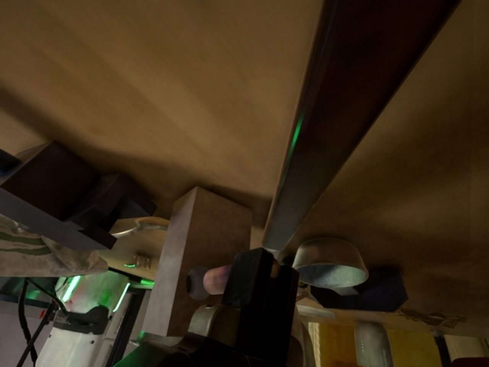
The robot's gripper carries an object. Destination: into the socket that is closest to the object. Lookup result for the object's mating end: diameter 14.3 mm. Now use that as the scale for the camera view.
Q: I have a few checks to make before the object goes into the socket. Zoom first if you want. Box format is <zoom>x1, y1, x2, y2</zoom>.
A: <zoom>150, 240, 250, 340</zoom>
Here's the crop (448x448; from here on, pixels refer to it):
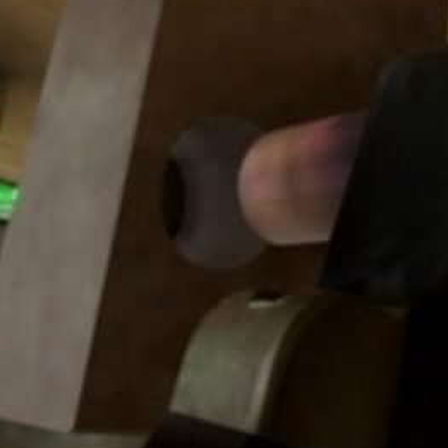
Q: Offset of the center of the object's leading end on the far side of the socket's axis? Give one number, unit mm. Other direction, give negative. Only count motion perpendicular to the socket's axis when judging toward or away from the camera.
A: 2.2
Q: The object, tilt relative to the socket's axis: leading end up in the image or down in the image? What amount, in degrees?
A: down, 1°
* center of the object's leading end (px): (282, 186)
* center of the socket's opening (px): (225, 190)
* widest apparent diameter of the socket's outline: 156 px
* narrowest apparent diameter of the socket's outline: 126 px
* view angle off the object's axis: 33°
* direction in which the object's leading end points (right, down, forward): [-0.64, 0.38, 0.67]
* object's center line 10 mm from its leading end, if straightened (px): (325, 180)
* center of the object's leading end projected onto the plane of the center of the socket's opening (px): (239, 191)
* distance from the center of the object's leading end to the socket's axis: 2.3 mm
